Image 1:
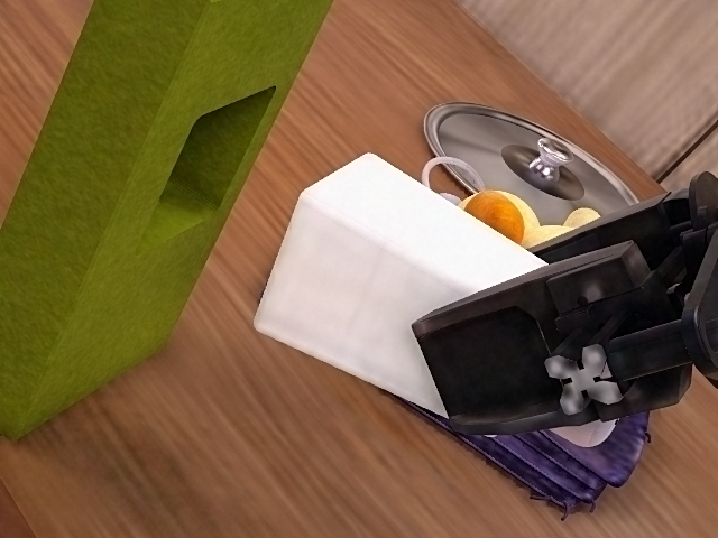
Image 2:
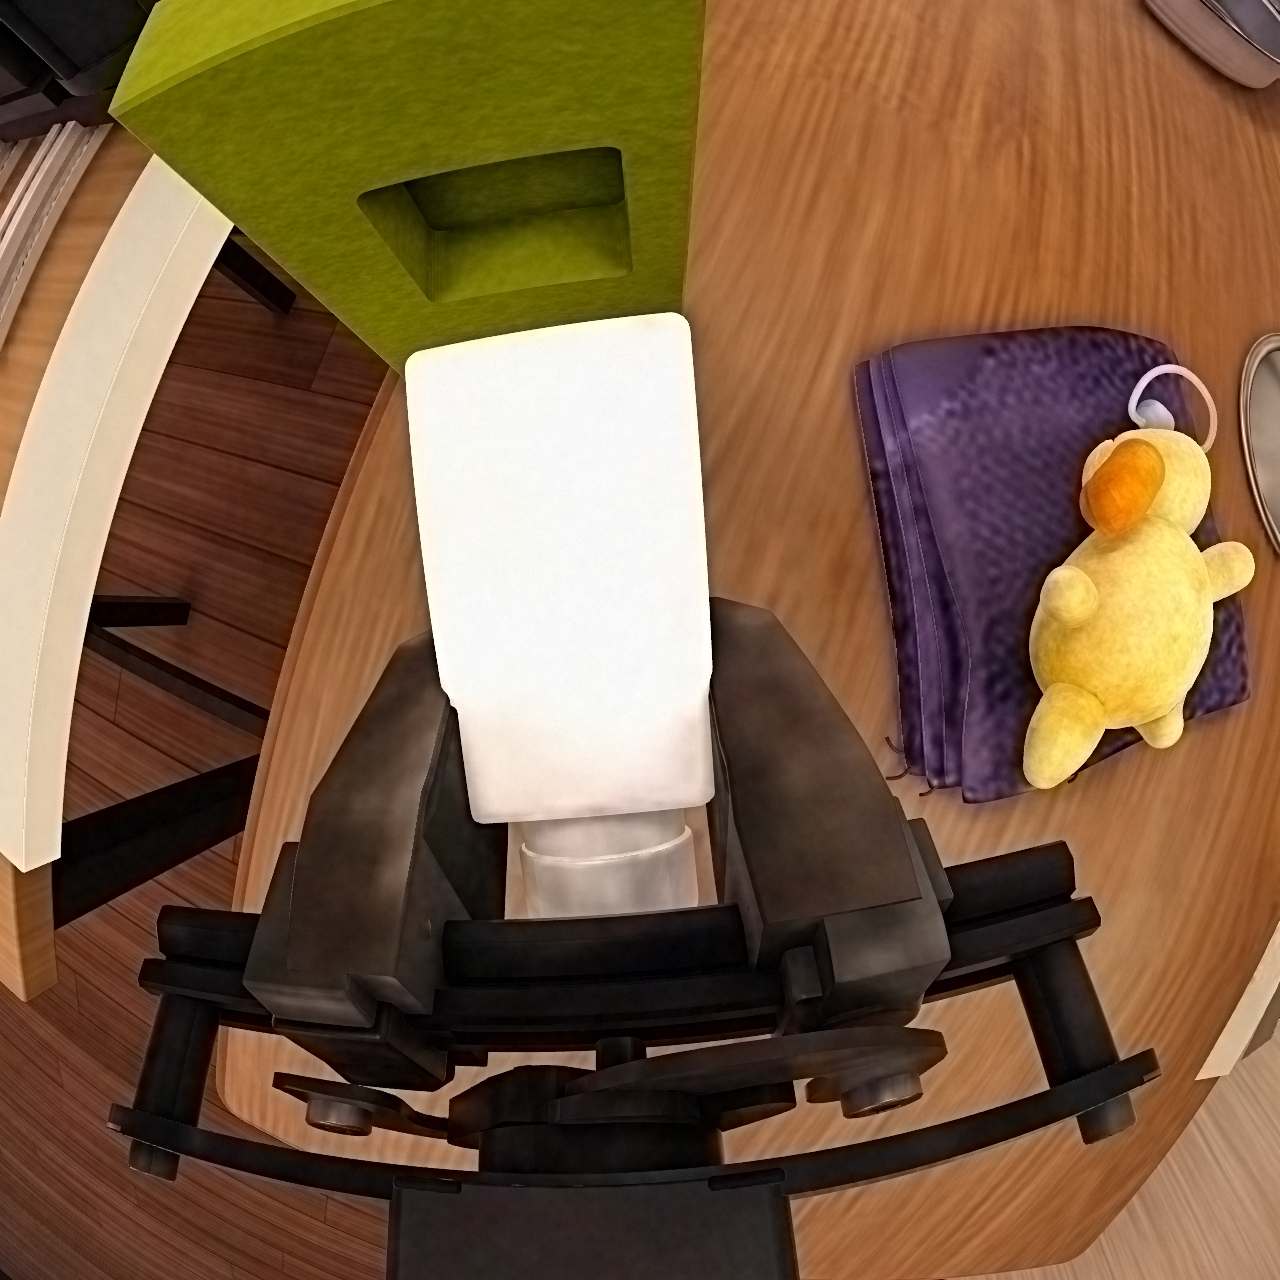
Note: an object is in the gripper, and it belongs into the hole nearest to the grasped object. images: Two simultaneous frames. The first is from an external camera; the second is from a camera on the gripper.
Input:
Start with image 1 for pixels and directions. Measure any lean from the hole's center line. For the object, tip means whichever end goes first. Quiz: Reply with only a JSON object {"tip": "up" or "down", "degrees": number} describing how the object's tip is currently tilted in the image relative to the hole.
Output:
{"tip": "down", "degrees": 6}

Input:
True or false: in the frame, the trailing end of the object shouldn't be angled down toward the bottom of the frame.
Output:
False

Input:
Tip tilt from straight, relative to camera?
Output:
2° away from the camera.

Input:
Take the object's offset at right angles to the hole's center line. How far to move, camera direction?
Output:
6.4 mm toward the camera.

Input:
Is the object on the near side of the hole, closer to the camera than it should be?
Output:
No

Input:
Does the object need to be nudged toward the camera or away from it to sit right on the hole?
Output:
Toward it
